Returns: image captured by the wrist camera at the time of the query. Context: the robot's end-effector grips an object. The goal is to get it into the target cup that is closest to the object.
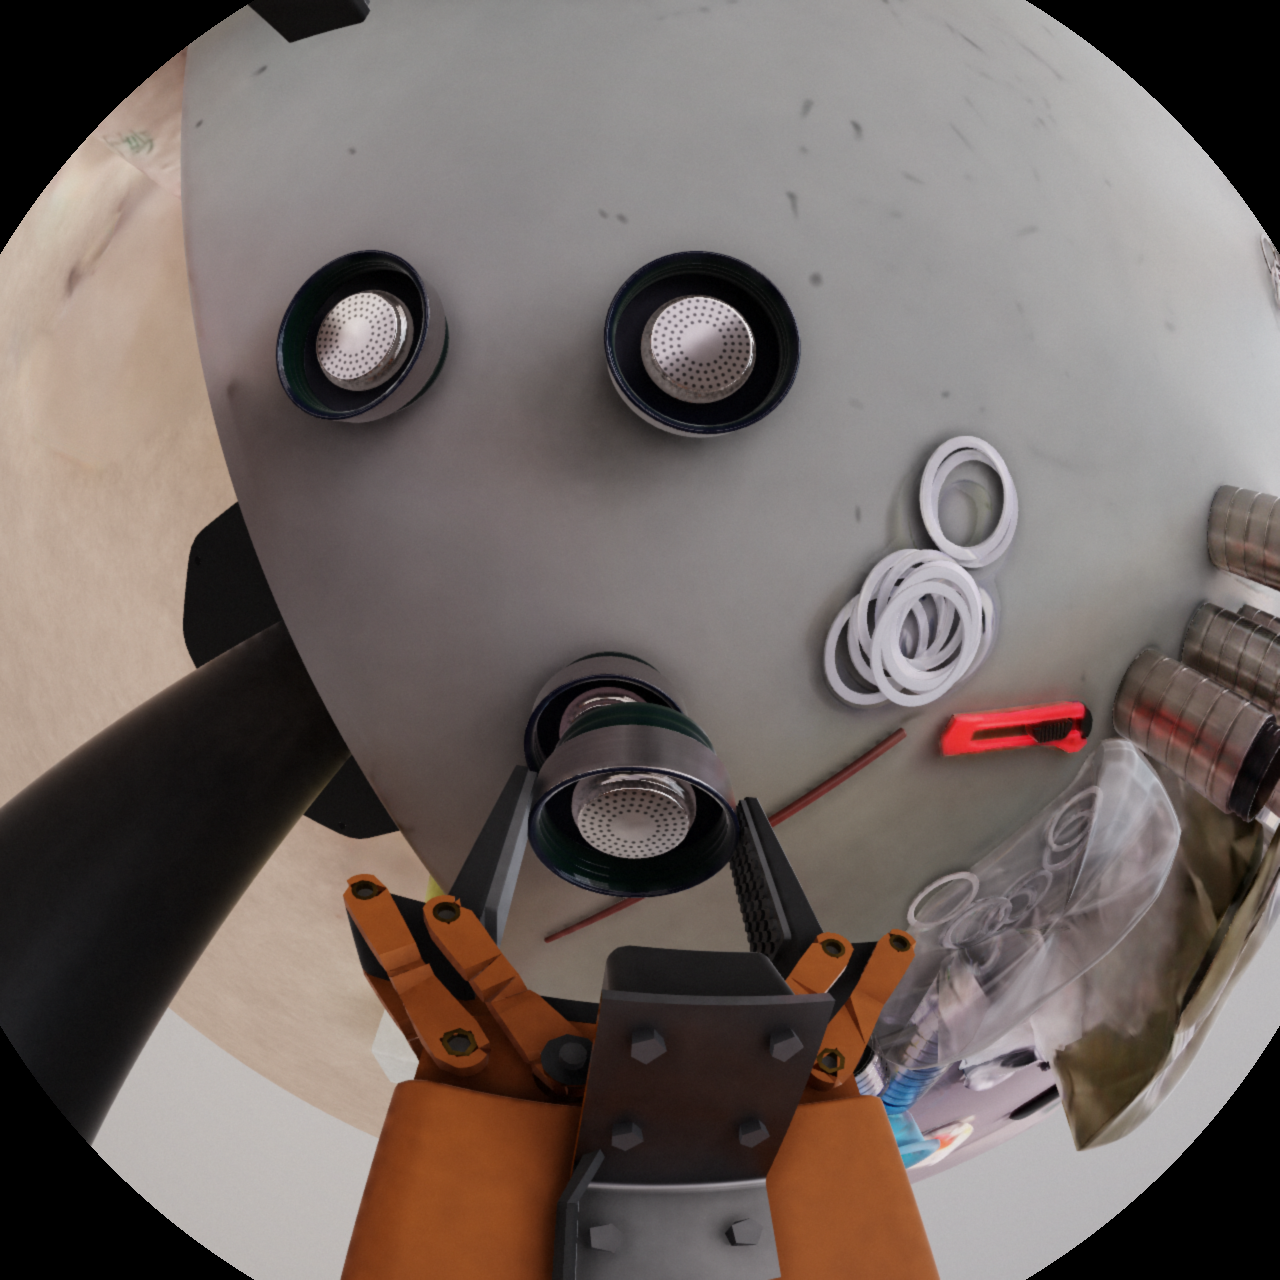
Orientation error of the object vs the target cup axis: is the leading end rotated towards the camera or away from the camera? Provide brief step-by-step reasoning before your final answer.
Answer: If it were straight, the object would be seen about 33° from end-on
It's seen about 43° from end-on
Its tail end leans 43 - 33 = 10° away from the camera, so its leading end points towards the camera
Final answer: towards
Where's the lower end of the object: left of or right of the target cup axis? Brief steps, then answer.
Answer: Leading end at (635, 764), target cup at (608, 752)
Gap along the axis ≈ 13.7 mm
Pushed straight in, it lands at (634, 746)
Its miss has a component of 25.9 px right
Scale that way ≈ 2.53 px/mm
Offset = 25.9 / 2.53 = 10.2 mm
Final answer: right
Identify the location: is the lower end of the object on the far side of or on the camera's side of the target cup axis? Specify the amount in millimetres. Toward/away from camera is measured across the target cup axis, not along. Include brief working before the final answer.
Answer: Leading end at (635, 764), target cup at (608, 752)
Gap along the axis ≈ 13.7 mm
Pushed straight in, it lands at (634, 746)
Its miss has a component of 6.8 px towards the camera
Scale that way ≈ 2.15 px/mm
Offset = 6.8 / 2.15 = 3.2 mm
Final answer: camera's side, 3.2 mm
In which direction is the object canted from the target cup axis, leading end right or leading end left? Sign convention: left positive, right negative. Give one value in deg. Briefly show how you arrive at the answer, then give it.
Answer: Leading end at (635, 764)
30 mm back along its center line: (633, 826)
If it were straight, that would be at (637, 814)
The difference has a component of 3.6 px left
At about 3.08 px/mm, that's 3.6 / 3.08 = 1.2 mm
Its tail end leans asin(1.2 / 30) = 2° that way, so its leading end points right
Final answer: -2
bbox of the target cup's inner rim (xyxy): [527, 678, 688, 816]
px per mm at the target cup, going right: 2.5
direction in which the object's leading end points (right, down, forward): [0.01, -0.49, 0.87]
